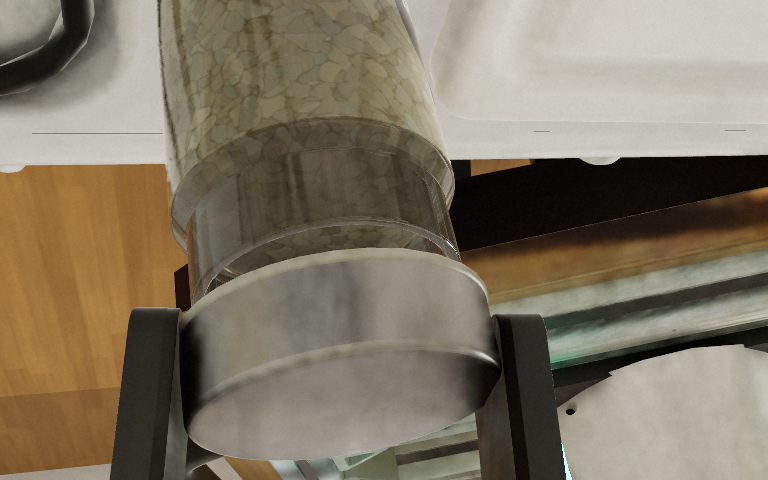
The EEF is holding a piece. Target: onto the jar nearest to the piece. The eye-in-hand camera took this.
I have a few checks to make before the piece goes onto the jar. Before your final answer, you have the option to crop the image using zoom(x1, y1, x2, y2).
zoom(110, 10, 570, 470)
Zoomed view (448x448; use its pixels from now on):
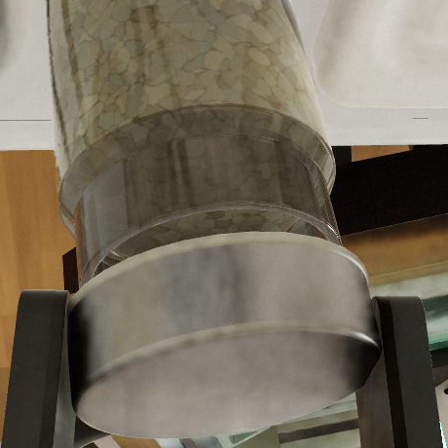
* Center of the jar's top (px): (214, 278)
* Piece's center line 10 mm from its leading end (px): (228, 367)
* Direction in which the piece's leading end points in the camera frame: [-0.17, -0.86, 0.47]
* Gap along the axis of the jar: 1.6 mm
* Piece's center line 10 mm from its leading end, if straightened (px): (228, 365)
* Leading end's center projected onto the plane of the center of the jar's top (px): (216, 294)
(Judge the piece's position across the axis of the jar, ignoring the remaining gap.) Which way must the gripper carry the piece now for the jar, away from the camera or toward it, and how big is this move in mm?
Toward the camera, 5.1 mm.
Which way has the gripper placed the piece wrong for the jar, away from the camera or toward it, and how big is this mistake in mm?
Away from the camera, 5.1 mm.
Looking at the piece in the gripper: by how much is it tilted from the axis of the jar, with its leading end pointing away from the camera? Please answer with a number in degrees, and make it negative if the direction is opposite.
-3
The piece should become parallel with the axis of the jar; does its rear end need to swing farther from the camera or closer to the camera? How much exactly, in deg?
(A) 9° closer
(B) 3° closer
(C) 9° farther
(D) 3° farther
B
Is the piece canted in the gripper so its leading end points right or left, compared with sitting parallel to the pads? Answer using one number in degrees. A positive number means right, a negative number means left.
-8
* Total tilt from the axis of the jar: 4°
